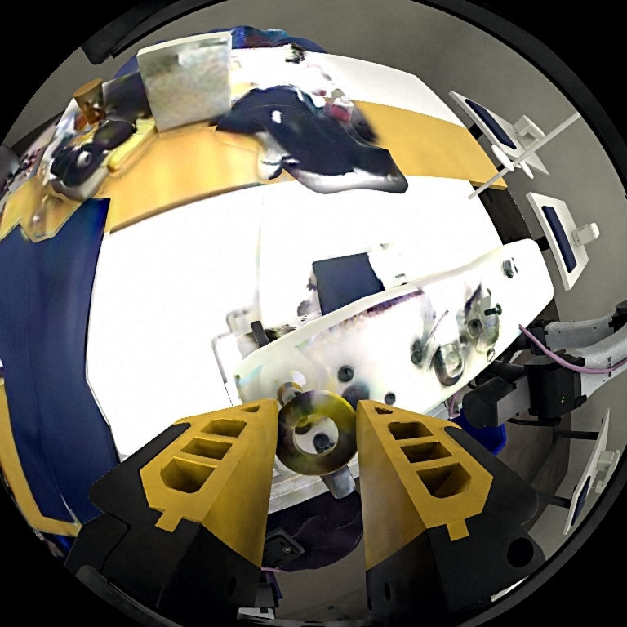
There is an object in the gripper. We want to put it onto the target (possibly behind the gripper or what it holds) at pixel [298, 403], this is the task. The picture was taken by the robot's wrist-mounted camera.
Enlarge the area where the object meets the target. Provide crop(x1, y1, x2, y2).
crop(210, 360, 370, 520)
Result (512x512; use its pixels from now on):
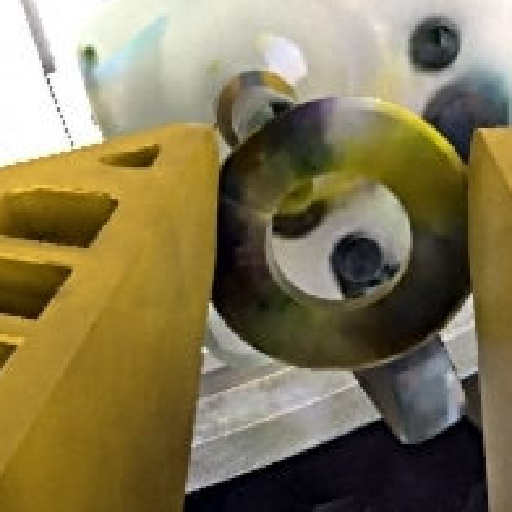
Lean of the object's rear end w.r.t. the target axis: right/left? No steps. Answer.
left
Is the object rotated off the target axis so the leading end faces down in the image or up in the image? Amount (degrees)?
down, 3°
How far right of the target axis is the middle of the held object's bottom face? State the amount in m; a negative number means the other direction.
0.0037
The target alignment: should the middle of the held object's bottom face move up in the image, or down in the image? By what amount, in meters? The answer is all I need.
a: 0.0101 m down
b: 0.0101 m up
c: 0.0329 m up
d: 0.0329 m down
b
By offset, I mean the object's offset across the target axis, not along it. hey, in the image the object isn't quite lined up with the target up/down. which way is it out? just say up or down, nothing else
down
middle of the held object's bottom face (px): [337, 233]
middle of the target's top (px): [284, 139]
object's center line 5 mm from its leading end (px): [336, 242]
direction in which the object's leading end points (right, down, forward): [0.03, 0.26, 0.97]
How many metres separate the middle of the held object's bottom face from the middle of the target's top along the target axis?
Unclear when looking along the axis: probably 0.0080 to 0.0200 m. A look from the side would help.
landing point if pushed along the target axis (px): [309, 204]
